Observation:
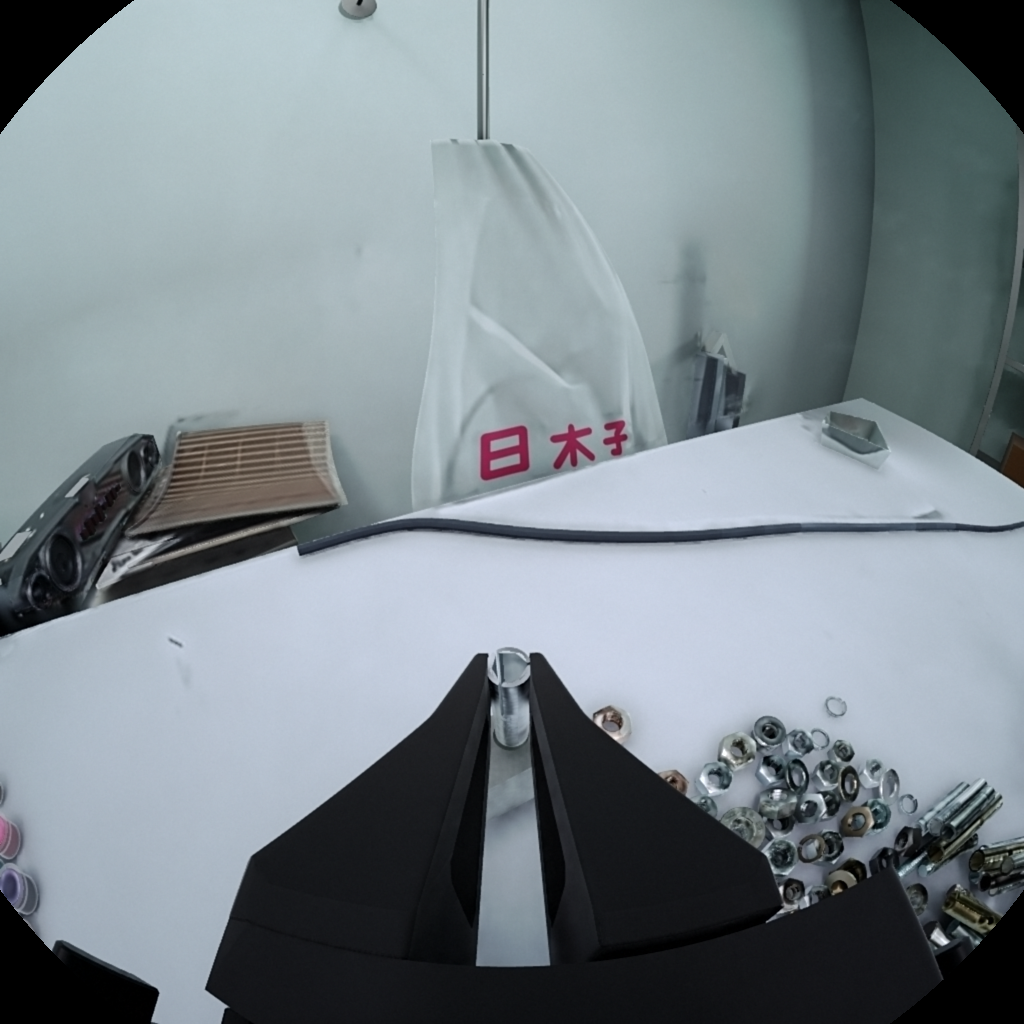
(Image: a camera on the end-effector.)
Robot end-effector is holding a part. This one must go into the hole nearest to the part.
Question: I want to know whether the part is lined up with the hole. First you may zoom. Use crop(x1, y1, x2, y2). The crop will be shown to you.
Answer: crop(450, 660, 620, 830)
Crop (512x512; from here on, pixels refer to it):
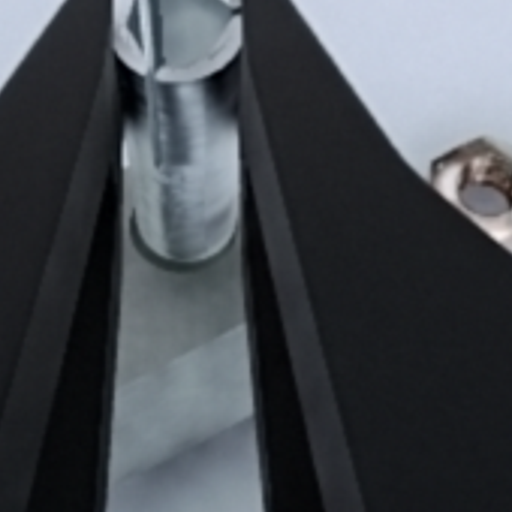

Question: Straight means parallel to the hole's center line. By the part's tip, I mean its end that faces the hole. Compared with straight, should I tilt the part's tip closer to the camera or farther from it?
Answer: Closer to the camera.

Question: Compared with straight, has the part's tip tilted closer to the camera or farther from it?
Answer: Farther from the camera.

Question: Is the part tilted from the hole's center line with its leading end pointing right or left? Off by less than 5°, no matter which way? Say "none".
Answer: none

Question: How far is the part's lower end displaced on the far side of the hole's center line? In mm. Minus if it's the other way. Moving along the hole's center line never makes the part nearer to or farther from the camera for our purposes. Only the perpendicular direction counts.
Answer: -2.6

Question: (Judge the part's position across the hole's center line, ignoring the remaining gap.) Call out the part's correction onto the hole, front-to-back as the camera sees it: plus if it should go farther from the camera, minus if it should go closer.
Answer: +2.6 mm

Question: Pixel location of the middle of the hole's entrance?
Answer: [183, 226]

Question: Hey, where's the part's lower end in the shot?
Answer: [186, 215]

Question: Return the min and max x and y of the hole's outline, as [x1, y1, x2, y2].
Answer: [129, 181, 236, 272]

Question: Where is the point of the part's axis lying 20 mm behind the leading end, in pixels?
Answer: [183, 148]

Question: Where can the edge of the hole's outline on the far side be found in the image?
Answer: [182, 181]

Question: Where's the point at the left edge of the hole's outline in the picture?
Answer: [129, 226]

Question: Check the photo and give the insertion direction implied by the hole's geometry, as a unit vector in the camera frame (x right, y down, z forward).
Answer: [0.00, 0.83, 0.55]

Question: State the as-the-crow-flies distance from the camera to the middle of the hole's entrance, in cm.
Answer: 15.2 cm

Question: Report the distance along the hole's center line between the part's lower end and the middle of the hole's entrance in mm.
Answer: 7.5 mm

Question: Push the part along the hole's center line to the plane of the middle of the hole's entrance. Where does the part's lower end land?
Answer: [186, 246]
